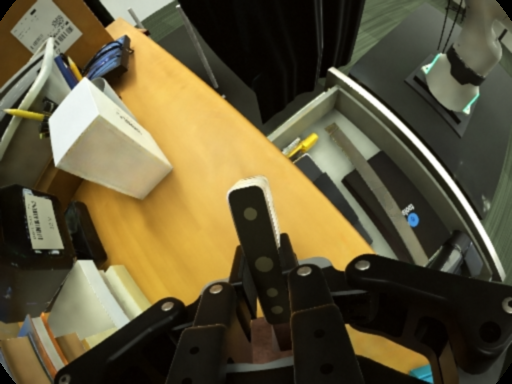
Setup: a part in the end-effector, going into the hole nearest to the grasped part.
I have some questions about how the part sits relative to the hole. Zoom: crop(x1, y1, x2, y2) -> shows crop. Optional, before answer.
crop(150, 150, 380, 380)
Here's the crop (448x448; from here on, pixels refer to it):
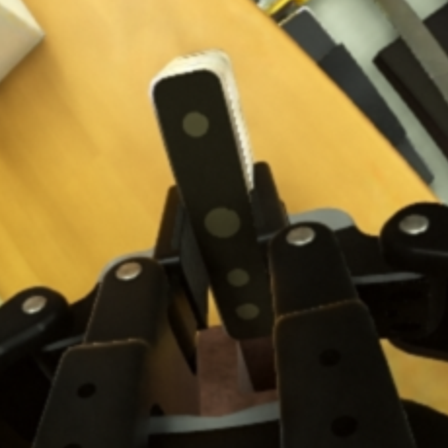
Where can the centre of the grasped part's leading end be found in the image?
(256, 312)
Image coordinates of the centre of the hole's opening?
(266, 359)
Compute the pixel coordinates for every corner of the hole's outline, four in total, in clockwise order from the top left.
(236, 336), (289, 326), (300, 384), (238, 395)
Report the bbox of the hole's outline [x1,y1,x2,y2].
[236, 326, 300, 395]
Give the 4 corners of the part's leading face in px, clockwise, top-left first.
(234, 291), (277, 284), (281, 336), (231, 343)
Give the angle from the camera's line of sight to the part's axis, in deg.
46
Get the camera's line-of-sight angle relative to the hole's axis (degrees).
40
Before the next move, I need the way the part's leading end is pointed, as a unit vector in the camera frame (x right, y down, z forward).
[0.24, 0.95, 0.19]
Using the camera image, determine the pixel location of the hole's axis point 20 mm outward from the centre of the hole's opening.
(255, 318)
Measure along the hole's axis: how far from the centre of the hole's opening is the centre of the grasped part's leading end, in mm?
14.4 mm
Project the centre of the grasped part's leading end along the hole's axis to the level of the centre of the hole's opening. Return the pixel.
(263, 341)
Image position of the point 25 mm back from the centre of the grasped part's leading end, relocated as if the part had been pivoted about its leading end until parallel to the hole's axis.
(240, 251)
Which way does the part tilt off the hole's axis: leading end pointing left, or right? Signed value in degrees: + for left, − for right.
-1
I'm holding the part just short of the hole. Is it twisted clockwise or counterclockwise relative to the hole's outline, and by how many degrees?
Clockwise, 4 degrees.
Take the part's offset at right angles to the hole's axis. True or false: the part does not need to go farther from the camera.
True
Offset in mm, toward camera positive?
-8.4 mm
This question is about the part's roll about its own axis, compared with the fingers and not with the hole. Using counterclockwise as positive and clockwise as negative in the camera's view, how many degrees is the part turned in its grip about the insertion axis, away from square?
-5°
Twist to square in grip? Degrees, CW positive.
-5°
